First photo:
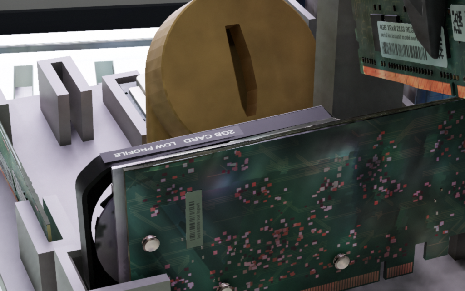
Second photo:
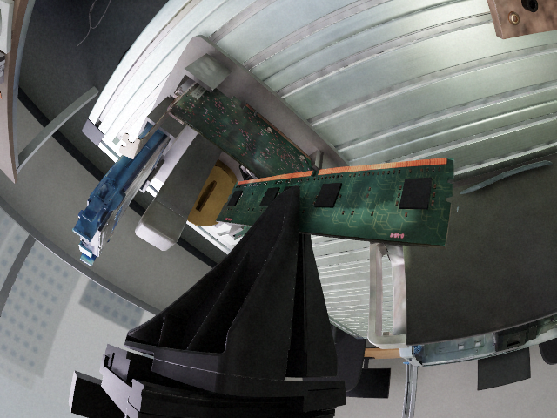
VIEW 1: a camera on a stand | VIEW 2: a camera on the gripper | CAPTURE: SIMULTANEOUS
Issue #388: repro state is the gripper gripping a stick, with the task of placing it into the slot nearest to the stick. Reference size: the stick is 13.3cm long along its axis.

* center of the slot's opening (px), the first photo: [243, 70]
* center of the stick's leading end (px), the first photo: [355, 24]
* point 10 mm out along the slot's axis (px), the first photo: [252, 66]
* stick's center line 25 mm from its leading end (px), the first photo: [384, 27]
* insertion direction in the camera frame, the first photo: [-0.33, 0.06, 0.94]
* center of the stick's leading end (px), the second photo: [227, 201]
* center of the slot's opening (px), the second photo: [205, 195]
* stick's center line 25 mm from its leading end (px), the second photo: [246, 201]
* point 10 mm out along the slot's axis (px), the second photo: [207, 195]
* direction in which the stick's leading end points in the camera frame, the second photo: [-0.63, -0.01, 0.77]
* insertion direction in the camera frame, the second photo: [-0.46, -0.09, 0.88]
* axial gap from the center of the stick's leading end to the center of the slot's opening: 96.4 mm
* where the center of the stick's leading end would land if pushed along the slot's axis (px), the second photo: [202, 195]
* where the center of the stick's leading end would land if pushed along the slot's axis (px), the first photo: [248, 63]

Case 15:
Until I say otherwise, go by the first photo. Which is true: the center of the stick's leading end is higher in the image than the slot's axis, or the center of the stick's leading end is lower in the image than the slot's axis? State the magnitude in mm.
1.6 mm higher

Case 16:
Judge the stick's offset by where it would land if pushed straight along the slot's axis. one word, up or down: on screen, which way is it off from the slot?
up

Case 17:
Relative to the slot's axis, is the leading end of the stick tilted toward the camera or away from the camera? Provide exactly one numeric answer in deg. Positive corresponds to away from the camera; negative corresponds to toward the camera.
9

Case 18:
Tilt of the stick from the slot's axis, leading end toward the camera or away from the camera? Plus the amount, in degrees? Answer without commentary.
9 degrees away

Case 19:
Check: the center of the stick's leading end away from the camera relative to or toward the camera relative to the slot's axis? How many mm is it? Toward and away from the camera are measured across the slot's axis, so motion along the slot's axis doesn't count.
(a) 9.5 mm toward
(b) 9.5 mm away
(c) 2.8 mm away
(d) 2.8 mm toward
c
